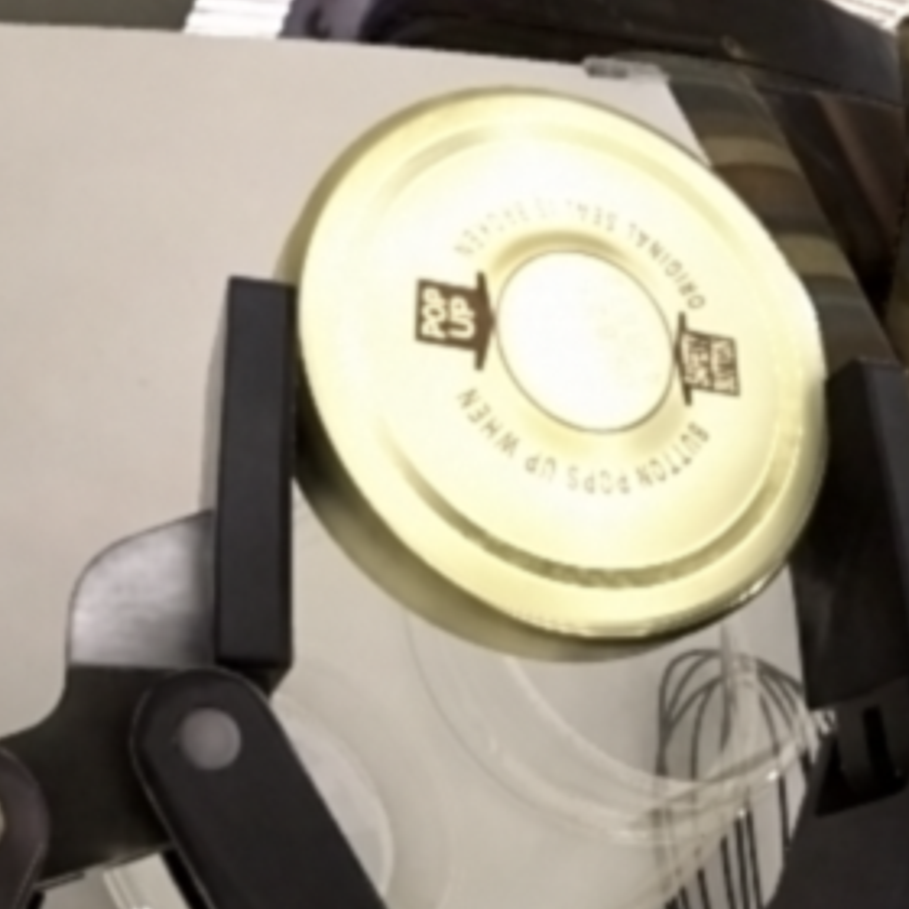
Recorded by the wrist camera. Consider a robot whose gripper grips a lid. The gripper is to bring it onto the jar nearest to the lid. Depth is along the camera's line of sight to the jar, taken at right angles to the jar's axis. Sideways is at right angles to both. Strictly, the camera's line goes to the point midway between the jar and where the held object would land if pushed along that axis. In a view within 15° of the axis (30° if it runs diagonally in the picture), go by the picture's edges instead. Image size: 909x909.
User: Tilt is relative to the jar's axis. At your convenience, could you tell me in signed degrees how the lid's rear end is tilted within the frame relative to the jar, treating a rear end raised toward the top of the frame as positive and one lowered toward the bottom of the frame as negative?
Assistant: -3°

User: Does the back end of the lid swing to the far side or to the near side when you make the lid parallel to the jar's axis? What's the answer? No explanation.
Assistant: far side

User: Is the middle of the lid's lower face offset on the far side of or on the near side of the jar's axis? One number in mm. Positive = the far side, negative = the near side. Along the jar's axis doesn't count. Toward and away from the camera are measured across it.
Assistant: -7

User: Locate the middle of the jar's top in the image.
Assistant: [668, 579]

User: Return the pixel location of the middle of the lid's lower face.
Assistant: [550, 372]

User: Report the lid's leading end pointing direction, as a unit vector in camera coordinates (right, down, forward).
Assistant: [-0.50, 0.39, 0.77]

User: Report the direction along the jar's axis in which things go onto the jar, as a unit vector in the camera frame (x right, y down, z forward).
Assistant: [-0.59, 0.51, 0.63]

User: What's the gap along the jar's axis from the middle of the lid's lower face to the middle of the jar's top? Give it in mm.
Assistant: 13 mm

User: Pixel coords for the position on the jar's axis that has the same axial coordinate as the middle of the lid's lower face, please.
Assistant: [734, 534]

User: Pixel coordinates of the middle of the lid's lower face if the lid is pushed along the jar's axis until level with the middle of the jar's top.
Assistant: [494, 428]

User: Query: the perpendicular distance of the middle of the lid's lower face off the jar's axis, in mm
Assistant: 29 mm
